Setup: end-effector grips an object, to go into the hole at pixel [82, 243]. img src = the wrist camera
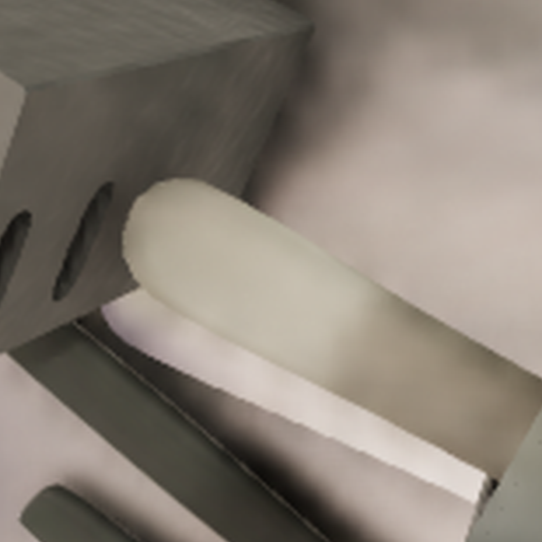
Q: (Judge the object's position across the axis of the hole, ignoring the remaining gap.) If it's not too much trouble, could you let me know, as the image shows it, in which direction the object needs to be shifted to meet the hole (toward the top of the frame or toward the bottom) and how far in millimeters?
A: Toward the bottom of the frame, 7.1 mm

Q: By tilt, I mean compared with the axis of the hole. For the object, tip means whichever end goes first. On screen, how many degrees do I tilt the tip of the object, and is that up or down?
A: 4°, up

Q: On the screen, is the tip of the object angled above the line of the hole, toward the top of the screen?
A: No

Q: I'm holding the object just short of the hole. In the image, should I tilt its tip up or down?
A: Up
